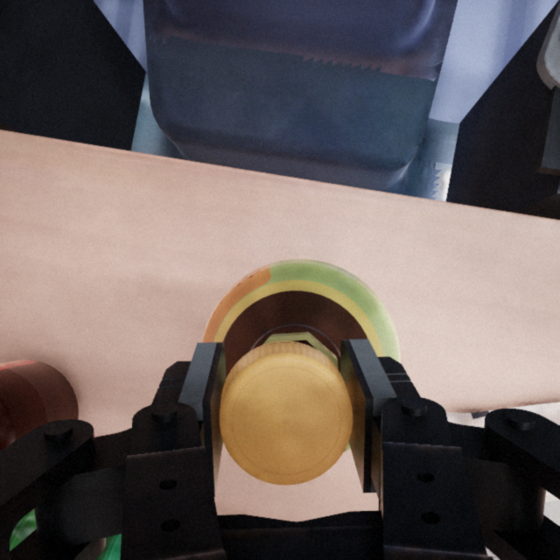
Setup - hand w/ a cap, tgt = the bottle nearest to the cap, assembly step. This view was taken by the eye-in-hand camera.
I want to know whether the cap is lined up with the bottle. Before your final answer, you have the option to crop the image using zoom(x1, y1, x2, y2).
zoom(160, 270, 390, 500)
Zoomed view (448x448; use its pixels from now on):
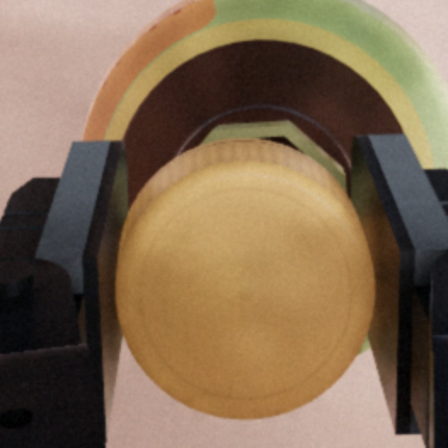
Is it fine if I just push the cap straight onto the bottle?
Not yet. Tilt the cap's tail end 5° to the left and 4° toward the top of the picture, pivoting on its leading end. Shift the cap 1.7 mm to the right and 4.4 mm toward the top of the picture. Then push it straight on.
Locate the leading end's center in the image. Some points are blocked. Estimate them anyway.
[242, 259]
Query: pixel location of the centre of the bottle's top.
[256, 220]
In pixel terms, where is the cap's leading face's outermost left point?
[118, 260]
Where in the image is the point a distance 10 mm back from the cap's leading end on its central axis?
[244, 279]
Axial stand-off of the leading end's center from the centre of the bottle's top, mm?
Can't tell exactly when looking along the axis: about 0 to 13 mm. A look from the side would help.
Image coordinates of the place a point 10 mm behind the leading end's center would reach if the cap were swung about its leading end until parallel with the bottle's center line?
[237, 273]
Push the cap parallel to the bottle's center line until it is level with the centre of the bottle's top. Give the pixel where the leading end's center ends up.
[244, 253]
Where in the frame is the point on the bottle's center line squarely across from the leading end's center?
[255, 225]
